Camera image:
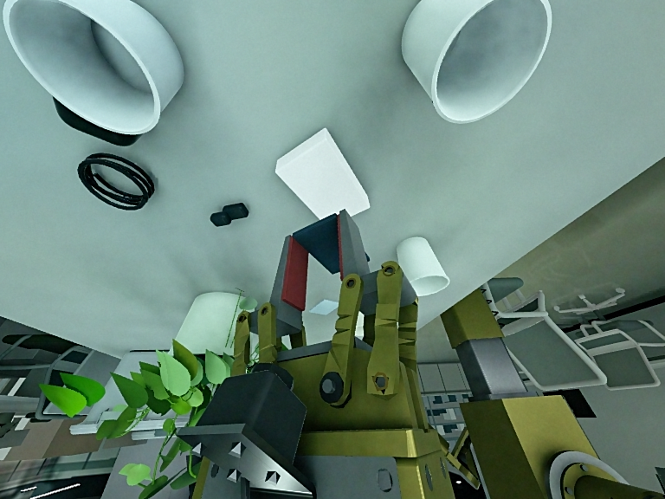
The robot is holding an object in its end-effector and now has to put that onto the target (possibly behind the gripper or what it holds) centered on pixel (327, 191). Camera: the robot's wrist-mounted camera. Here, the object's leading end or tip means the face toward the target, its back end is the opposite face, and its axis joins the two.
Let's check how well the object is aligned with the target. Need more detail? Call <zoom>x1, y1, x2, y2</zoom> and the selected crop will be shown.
<zoom>180, 60, 450, 330</zoom>
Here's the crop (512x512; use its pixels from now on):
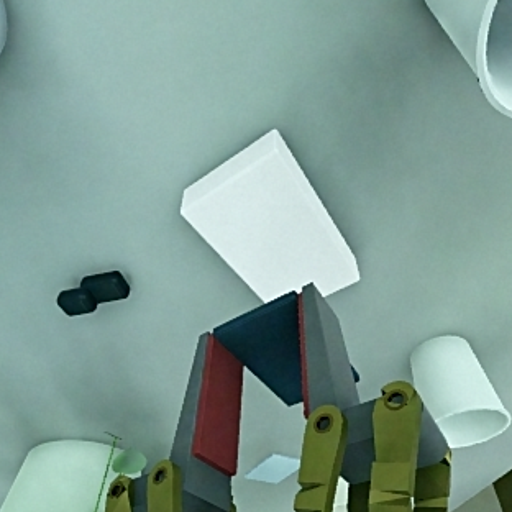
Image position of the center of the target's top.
(278, 250)
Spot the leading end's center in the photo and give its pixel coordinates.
(290, 352)
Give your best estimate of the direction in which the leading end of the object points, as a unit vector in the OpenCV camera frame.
[-0.02, -0.76, 0.65]
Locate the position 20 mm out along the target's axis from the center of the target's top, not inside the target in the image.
(279, 271)
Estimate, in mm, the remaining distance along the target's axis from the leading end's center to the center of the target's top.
94.6 mm
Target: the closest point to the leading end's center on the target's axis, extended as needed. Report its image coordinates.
(285, 374)
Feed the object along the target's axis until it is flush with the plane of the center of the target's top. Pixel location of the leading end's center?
(282, 226)
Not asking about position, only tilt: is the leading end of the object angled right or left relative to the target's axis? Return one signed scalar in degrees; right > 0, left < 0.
2
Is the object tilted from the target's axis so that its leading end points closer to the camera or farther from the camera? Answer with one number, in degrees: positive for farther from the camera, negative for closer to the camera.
3
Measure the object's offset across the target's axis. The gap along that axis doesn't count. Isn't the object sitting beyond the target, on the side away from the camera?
No
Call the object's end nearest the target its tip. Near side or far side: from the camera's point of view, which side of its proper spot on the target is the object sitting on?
Near side
